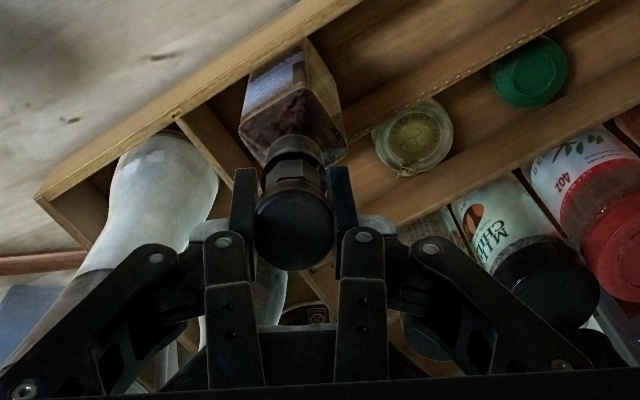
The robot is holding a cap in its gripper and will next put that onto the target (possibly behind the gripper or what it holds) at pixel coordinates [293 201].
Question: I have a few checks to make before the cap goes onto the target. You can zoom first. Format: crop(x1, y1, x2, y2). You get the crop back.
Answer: crop(200, 150, 350, 300)
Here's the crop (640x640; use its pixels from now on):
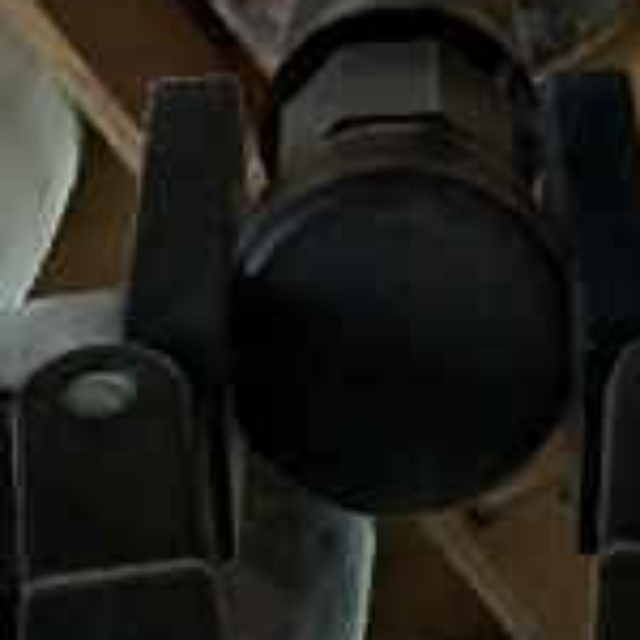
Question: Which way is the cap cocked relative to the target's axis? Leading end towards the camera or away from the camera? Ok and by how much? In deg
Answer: away, 15.6°
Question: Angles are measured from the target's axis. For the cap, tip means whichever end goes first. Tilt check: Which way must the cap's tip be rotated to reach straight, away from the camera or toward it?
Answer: The tip must be rotated 15.6° toward the camera.
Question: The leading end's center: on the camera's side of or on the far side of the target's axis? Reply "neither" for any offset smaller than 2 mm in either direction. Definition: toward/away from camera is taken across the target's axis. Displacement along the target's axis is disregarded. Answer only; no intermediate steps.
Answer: camera's side
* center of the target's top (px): (400, 219)
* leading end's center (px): (397, 283)
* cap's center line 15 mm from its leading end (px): (399, 337)
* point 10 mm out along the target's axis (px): (400, 279)
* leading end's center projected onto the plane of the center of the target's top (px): (397, 193)
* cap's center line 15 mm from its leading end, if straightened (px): (396, 386)
